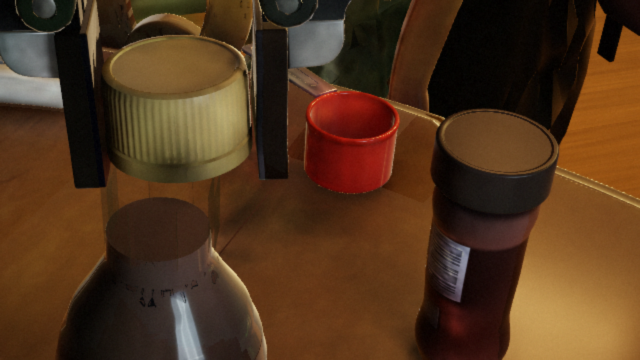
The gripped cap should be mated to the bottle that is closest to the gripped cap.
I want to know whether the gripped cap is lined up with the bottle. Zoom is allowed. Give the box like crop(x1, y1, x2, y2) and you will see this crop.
crop(30, 10, 280, 260)
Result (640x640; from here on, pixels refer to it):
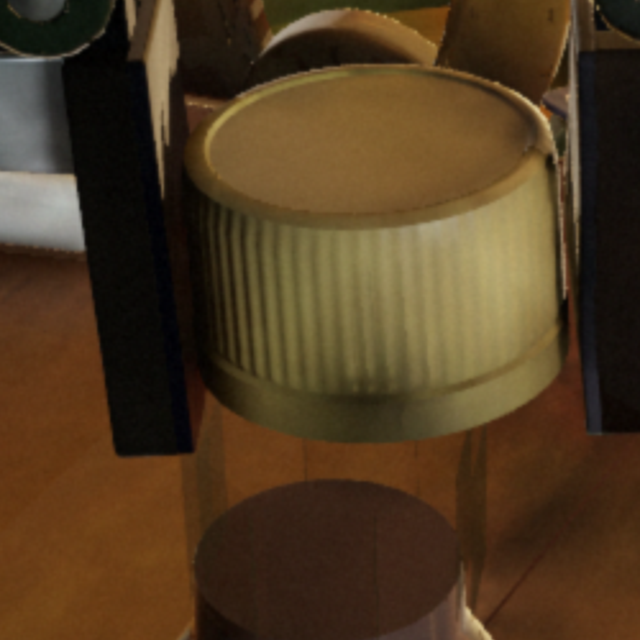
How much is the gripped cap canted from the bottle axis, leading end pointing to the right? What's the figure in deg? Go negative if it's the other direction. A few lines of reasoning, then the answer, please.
Leading end at [384, 344]
20 mm back along its center line: [370, 142]
If it were straight, that would be at [381, 149]
The difference has a component of 11.1 px to the left
At about 11.81 px/mm, that's 11.1 / 11.81 = 0.9 mm
Its rear end leans asin(0.9 / 20) = 3° that way, so its leading end points to the right
Answer: 3
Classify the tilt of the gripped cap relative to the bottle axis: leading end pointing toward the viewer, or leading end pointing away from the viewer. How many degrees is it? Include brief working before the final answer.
Leading end at [384, 344]
20 mm back along its center line: [370, 142]
If it were straight, that would be at [381, 149]
The difference has a component of 7.8 px away from the viewer
At about 5.89 px/mm, that's 7.8 / 5.89 = 1.3 mm
Its rear end leans asin(1.3 / 20) = 4° that way, so its leading end points toward the viewer
Answer: Toward, 4°
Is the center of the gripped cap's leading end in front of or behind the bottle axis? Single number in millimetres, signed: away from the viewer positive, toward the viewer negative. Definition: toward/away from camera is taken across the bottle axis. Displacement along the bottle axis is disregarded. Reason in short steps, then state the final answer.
Leading end at [384, 344], bottle at [334, 432]
Gap along the axis ≈ 8.3 mm
Pushed straight on, it lands at [385, 420]
Its miss has a component of 11.2 px away from the viewer
Scale that way ≈ 6.42 px/mm
Offset = 11.2 / 6.42 = 1.7 mm
Answer: 1.7
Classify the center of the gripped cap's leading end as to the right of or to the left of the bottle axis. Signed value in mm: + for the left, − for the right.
-4.6
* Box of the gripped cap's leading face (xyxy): [197, 255, 569, 443]
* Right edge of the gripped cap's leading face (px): [571, 333]
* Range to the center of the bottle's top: 25.8 cm
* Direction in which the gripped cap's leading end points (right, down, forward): [-0.01, 0.85, 0.53]
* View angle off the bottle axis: 54°
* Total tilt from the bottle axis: 5°
